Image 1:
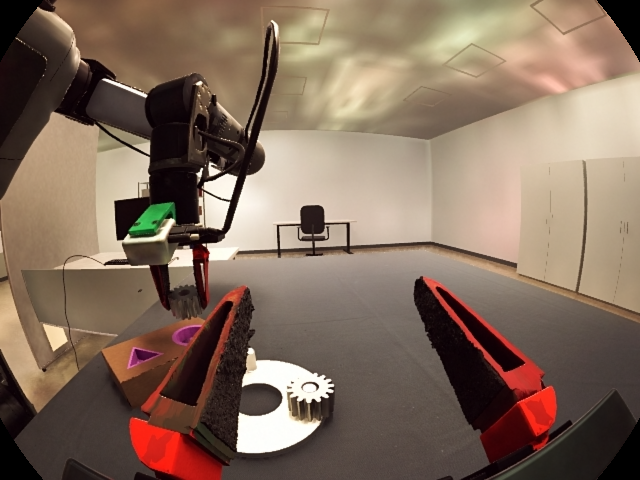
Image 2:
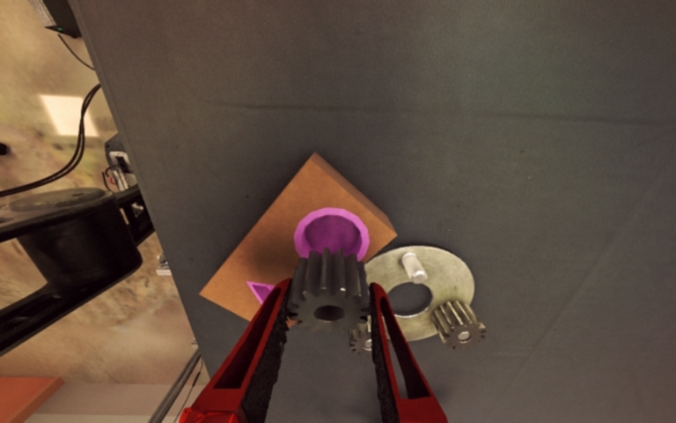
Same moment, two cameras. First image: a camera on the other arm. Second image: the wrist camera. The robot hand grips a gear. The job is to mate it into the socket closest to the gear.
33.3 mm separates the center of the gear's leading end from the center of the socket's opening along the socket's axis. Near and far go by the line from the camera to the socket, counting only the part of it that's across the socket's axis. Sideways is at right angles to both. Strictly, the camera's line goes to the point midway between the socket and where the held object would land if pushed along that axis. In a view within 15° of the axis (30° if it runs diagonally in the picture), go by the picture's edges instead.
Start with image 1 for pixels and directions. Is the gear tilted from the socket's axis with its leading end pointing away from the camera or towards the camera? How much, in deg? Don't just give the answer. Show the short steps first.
If it were straight, the gear would be seen about 69° from end-on
It's seen about 59° from end-on
Its rear end leans 69 - 59 = 10° towards the camera, so its leading end points away from the camera
So: away, 10 deg
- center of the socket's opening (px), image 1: (193, 334)
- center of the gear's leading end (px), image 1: (188, 310)
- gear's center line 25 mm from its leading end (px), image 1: (184, 292)
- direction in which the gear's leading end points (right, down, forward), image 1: [-0.02, 0.95, 0.31]
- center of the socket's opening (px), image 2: (331, 242)
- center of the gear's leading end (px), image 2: (330, 272)
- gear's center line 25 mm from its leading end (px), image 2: (329, 313)
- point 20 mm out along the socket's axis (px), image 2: (330, 258)
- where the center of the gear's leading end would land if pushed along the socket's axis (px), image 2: (332, 242)
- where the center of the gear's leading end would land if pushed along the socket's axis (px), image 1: (193, 334)
